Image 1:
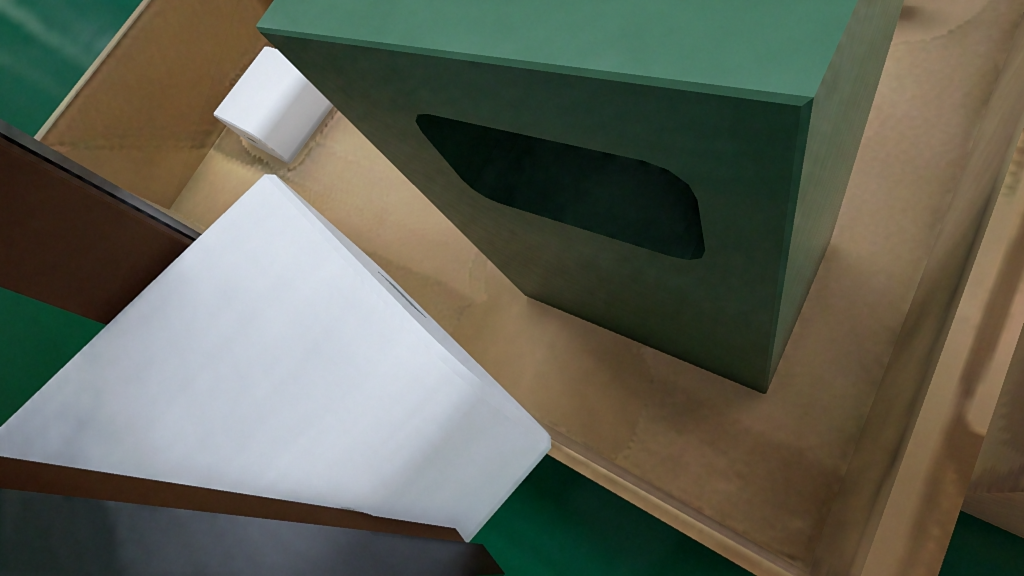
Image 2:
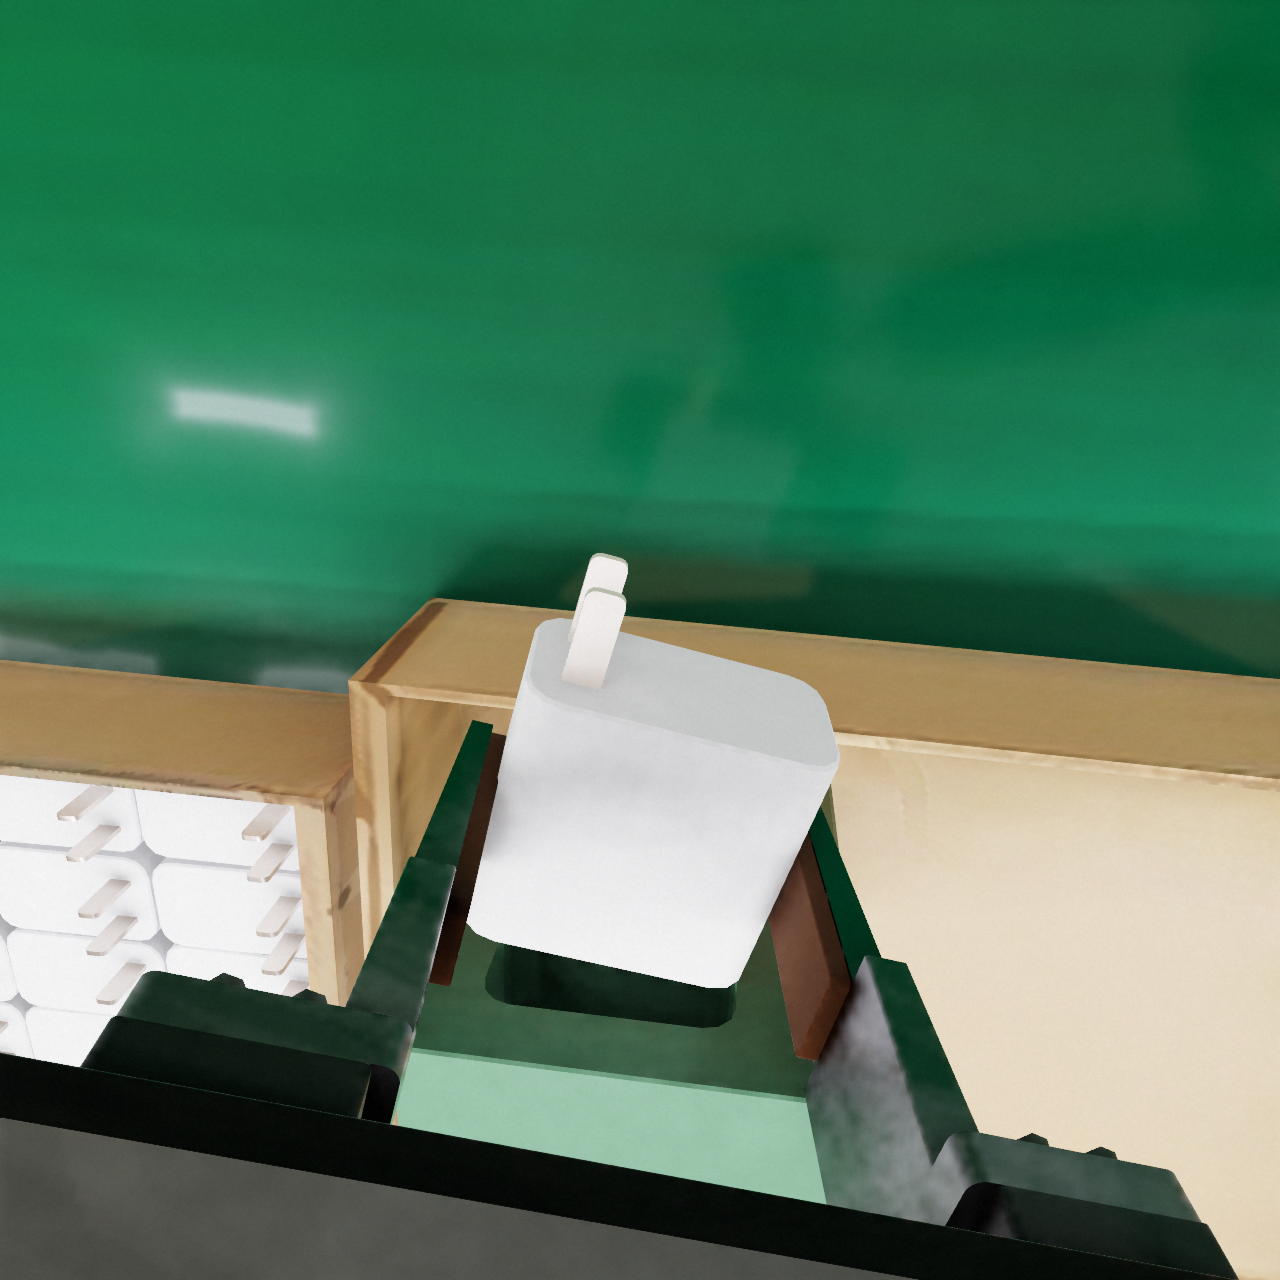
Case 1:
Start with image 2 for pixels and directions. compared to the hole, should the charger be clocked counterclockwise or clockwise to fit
clockwise

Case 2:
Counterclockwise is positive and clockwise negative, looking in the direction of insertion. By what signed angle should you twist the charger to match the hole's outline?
-7°

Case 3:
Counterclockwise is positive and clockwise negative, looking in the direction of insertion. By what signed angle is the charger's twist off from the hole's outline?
+7°

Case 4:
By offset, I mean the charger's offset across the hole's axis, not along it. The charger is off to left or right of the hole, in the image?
Left

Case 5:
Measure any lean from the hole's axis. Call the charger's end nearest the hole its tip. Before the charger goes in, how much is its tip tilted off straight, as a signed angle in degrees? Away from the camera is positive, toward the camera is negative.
+7°

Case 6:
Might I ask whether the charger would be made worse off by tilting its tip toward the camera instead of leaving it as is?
No

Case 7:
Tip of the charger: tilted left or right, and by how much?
Left by 13°

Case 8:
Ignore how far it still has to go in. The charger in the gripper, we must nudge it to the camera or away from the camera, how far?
Away from the camera, 20 mm.

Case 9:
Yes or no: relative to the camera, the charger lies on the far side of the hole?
No

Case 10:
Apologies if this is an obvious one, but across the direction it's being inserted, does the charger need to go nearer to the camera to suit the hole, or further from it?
further
